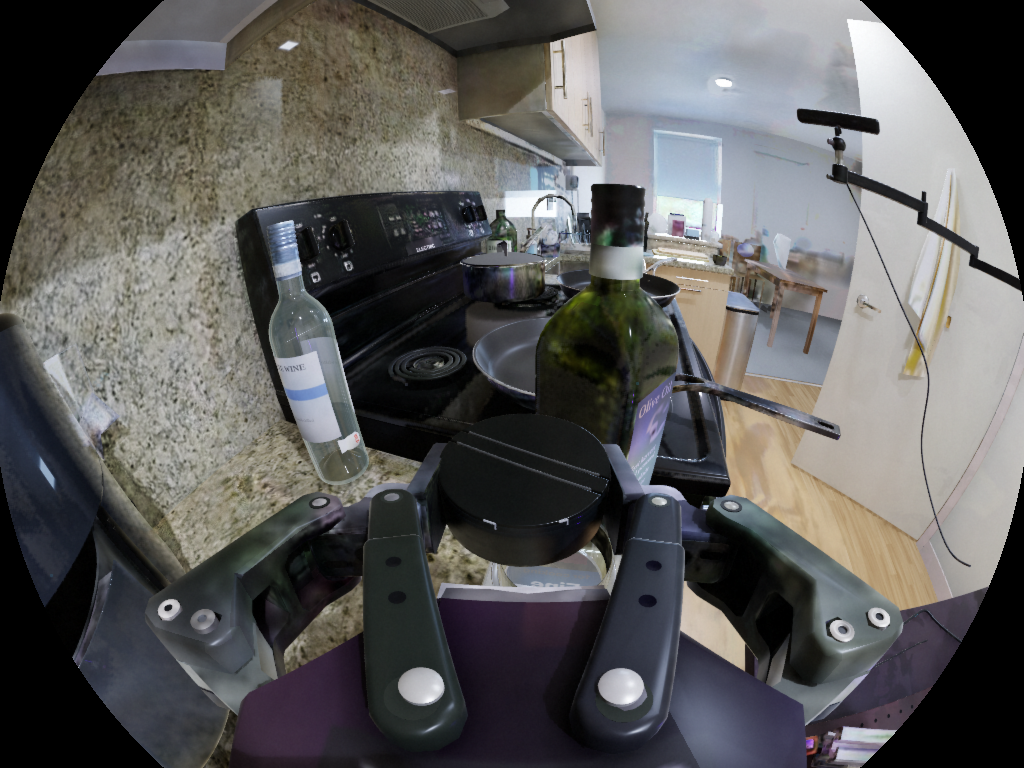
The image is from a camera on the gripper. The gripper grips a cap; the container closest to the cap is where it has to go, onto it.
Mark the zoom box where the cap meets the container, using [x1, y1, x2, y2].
[380, 420, 660, 700]
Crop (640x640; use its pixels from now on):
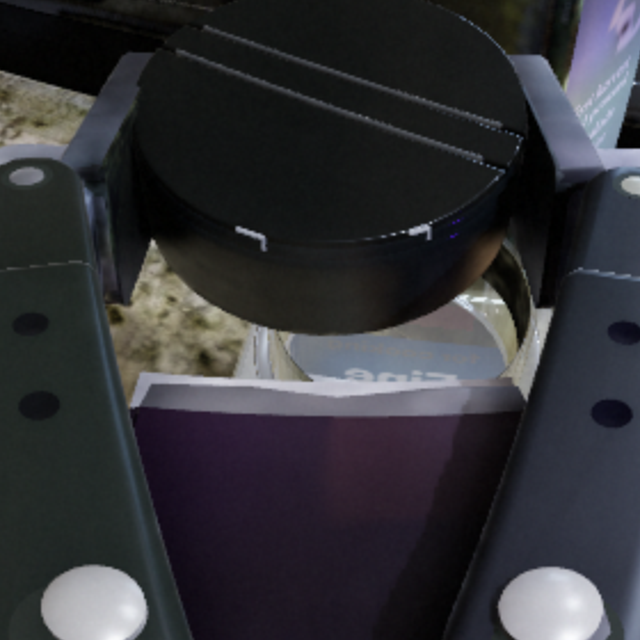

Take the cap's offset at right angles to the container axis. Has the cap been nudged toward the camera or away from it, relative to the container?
Toward it

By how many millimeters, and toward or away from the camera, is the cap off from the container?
4.3 mm toward the camera.

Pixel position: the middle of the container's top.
(402, 298)

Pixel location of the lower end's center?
(329, 187)

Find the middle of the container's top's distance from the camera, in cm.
15.8 cm

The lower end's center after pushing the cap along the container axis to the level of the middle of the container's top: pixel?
(330, 314)
